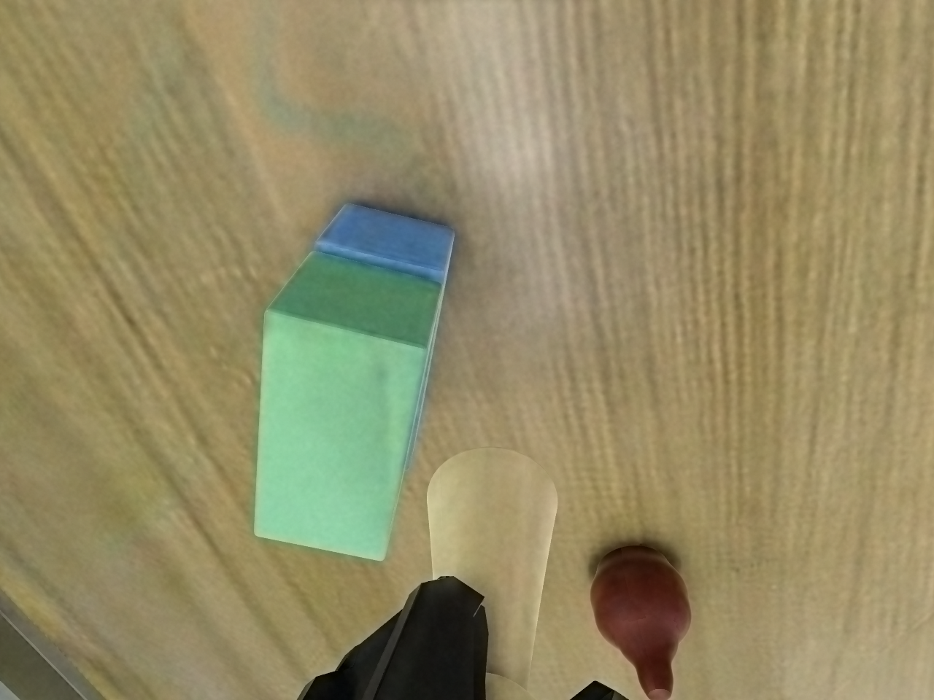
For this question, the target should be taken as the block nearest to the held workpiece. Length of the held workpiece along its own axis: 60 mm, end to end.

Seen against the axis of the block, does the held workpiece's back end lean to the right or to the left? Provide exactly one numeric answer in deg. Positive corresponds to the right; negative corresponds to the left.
-1
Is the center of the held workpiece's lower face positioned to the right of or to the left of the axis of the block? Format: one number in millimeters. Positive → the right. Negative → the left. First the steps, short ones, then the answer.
Leading end at [492, 498], block at [331, 452]
Gap along the axis ≈ 3.7 mm
Pushed straight on, it lands at [492, 485]
Its miss has a component of 164.6 px to the right
Scale that way ≈ 5.04 px/mm
Offset = 164.6 / 5.04 = 32.7 mm
Answer: 32.7
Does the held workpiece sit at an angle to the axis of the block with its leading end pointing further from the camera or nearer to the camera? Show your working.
If it were straight, the held workpiece would be seen about 44° from end-on
It's seen about 39° from end-on
Its back end leans 44 - 39 = 5° nearer to the camera, so its leading end points further from the camera
Answer: Further
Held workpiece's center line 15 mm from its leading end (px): [489, 554]
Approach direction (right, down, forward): [0.06, -0.50, 0.86]
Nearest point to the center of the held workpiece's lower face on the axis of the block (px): [326, 465]
